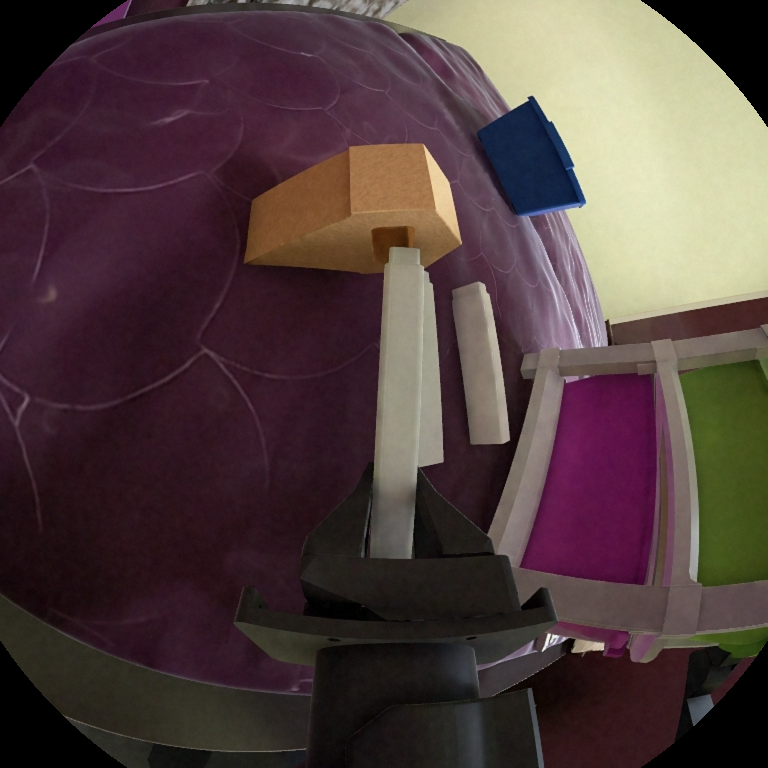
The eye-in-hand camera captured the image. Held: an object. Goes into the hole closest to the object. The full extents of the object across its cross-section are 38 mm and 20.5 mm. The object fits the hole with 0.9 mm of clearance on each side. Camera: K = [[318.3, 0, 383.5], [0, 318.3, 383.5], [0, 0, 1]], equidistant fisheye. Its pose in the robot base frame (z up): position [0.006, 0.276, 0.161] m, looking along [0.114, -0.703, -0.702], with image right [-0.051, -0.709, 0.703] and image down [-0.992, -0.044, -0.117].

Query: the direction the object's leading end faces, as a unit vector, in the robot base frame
[0.99, -0.07, 0.07]

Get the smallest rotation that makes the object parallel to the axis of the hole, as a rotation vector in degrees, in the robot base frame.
[0, 4, 5]

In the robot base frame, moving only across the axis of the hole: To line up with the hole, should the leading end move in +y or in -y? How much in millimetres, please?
13.9 mm +y

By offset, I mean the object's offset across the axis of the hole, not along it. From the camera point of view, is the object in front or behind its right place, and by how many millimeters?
Behind, 14.1 mm

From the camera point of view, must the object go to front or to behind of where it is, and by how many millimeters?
To front, 14.1 mm

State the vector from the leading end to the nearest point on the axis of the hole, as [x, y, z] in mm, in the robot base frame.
[-0.3, 13.9, 5.4]

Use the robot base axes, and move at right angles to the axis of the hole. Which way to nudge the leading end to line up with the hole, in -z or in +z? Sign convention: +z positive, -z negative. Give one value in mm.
5.4

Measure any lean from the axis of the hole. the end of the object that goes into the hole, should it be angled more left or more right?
left

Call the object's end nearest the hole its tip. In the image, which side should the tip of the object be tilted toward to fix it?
Left

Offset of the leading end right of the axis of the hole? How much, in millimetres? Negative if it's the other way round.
4.9

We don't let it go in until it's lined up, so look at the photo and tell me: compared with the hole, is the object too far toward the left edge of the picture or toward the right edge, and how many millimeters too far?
Toward the right edge, 4.9 mm
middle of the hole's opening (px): x=392, y=246
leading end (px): x=402, y=262
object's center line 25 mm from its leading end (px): x=401, y=301
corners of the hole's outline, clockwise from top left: x=370, y=227, x=416, y=225, x=410, y=262, x=373, y=264
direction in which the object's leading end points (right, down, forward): [0.05, -0.99, 0.11]
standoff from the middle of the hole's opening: 3.0 mm
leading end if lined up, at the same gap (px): x=393, y=251
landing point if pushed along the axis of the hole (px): x=402, y=257
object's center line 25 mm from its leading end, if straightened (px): x=406, y=301
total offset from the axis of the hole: 14.9 mm
